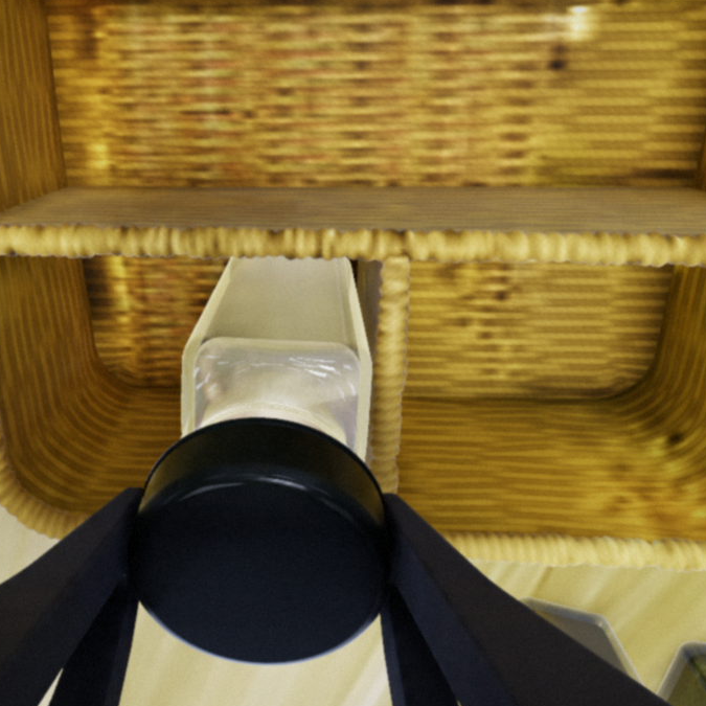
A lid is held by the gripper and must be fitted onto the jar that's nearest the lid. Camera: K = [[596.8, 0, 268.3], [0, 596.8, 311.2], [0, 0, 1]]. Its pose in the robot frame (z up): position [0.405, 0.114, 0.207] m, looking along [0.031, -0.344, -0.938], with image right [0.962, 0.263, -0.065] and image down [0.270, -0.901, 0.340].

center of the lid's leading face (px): (263, 518)

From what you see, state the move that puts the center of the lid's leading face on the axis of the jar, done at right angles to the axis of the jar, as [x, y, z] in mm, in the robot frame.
[0.1, 0.3, 0.0]

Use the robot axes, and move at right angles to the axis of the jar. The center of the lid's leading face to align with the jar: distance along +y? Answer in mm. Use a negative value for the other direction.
+0.3
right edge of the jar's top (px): (365, 496)
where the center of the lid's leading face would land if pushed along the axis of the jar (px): (266, 485)
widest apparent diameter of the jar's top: 194 px
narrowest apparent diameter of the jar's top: 162 px
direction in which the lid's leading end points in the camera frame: [0.07, -0.41, 0.91]
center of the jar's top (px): (267, 484)

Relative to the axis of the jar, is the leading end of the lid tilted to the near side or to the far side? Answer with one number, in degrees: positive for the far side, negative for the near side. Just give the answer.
-4

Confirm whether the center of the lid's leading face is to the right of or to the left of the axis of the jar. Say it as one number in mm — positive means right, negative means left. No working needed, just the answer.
-0.2

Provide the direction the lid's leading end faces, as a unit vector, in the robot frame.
[-0.02, 0.07, -1.00]
